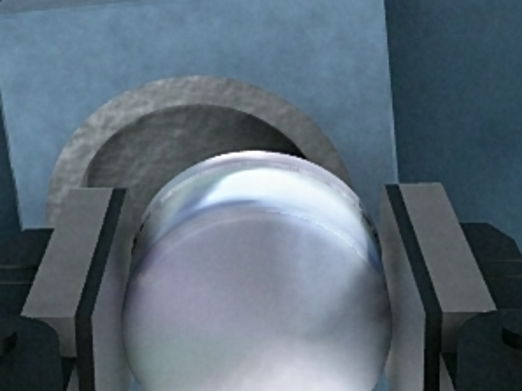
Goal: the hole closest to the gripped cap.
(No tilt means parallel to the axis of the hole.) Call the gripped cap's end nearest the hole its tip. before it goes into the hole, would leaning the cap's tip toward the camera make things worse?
yes
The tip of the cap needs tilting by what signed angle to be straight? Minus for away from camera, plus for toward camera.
-2°
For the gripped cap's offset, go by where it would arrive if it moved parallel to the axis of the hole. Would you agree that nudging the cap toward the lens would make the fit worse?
Yes
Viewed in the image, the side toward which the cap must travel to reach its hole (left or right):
Left
